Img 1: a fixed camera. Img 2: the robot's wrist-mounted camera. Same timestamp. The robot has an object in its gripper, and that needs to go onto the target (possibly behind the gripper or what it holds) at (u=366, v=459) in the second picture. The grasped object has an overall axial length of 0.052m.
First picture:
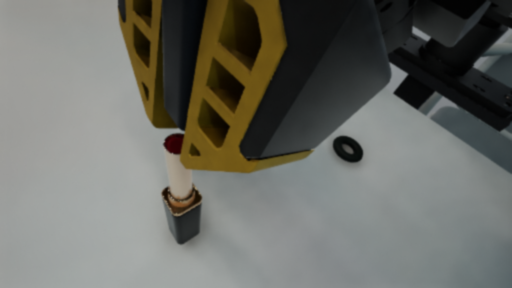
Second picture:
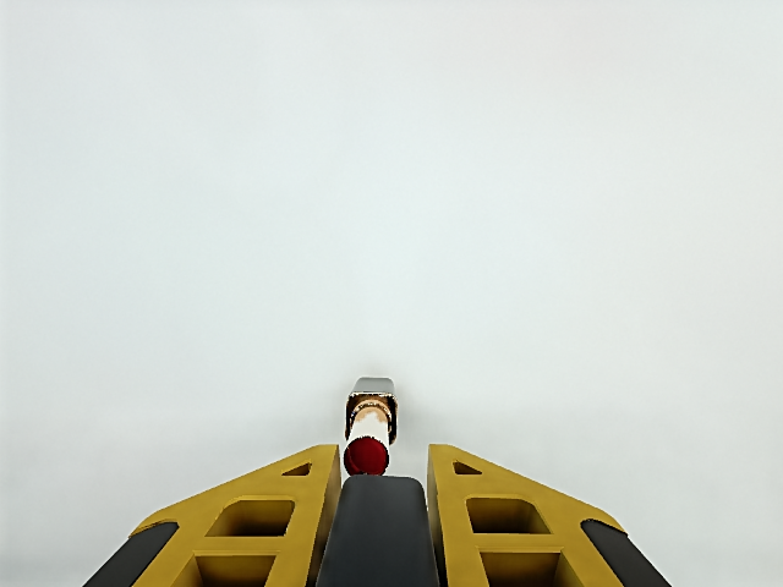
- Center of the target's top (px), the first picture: [177, 143]
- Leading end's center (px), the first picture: [192, 111]
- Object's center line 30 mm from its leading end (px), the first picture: [201, 20]
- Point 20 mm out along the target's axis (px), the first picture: [173, 98]
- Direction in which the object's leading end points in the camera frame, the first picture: [-0.26, 0.62, 0.74]
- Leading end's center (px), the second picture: [381, 517]
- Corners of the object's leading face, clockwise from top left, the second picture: [342, 473], [425, 477], [421, 561], [337, 557]
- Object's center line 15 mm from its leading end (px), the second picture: [378, 569]
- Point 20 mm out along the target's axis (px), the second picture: [361, 497]
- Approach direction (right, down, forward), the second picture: [-0.02, 0.09, 1.00]
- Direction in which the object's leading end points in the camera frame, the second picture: [0.00, 0.02, 1.00]
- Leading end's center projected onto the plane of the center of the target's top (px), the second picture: [381, 499]
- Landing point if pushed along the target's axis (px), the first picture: [192, 128]
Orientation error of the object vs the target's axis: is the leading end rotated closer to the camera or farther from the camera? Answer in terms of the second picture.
Closer
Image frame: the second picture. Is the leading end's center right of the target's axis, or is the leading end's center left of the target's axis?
Right
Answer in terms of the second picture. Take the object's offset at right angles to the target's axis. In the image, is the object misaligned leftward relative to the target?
No
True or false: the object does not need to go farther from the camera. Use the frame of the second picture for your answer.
True
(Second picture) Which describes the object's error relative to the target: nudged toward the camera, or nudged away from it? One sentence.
It's nudged away from the camera.
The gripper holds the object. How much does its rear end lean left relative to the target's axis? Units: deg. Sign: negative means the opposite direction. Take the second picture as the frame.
+1
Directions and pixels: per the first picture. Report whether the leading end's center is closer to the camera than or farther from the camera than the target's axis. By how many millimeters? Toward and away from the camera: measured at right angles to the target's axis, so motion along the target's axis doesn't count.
Farther, 6.4 mm
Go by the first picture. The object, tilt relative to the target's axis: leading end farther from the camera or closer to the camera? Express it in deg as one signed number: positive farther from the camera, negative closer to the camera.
-1
